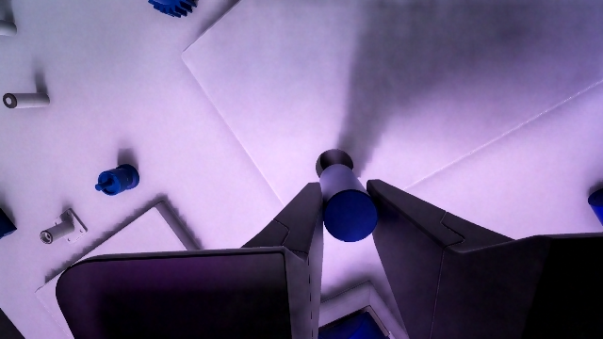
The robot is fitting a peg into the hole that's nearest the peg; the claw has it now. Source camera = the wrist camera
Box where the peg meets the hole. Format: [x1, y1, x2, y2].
[230, 100, 390, 260]
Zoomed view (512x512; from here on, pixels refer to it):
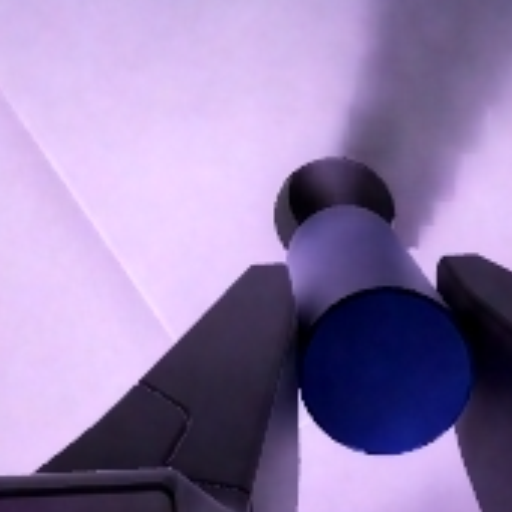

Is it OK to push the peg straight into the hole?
No. Tilt the peg's tail end 7° left and 8° to the far side, pivoting on its leading end. Shift the peg 3.5 mm left and 4.5 mm to the near side. Then slide it straight in.
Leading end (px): [344, 262]
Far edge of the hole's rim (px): [313, 271]
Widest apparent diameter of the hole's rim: 121 px
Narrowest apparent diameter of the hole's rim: 116 px
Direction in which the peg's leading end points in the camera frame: [0.03, -0.16, 0.99]
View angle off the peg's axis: 12°
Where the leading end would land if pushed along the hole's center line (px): [346, 255]
